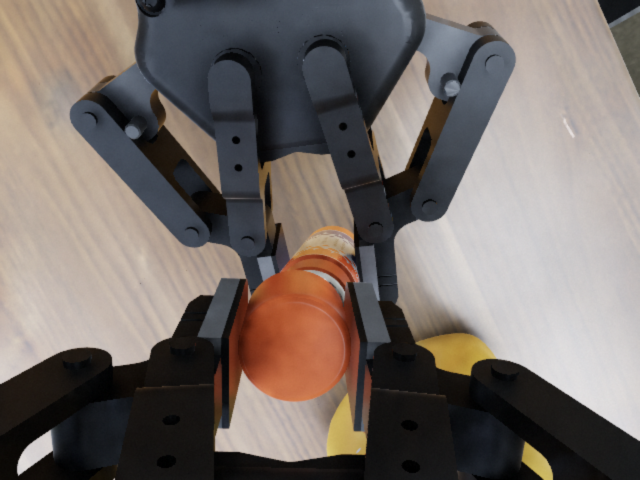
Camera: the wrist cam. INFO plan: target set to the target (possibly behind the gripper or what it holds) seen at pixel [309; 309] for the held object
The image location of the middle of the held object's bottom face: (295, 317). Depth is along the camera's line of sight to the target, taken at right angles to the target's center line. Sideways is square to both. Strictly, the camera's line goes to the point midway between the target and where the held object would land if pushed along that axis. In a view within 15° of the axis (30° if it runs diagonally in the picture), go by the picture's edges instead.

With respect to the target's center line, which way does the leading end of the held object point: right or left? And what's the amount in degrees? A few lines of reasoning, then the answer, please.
Leading end at (295, 317)
20 mm back along its center line: (295, 343)
If it were straight, that would be at (283, 339)
The difference has a component of 11.9 px right
At about 4.09 px/mm, that's 11.9 / 4.09 = 2.9 mm
Its back end leans asin(2.9 / 20) = 8° that way, so its leading end points left
Answer: 8° left
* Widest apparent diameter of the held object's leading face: 98 px
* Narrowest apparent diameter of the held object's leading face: 93 px
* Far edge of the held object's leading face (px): (274, 359)
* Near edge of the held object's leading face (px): (316, 274)
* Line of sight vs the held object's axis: 19°
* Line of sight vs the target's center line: 16°
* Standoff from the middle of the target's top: 9.5 mm
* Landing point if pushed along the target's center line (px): (300, 308)
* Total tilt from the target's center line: 8°
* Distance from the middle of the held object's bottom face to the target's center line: 2.6 mm
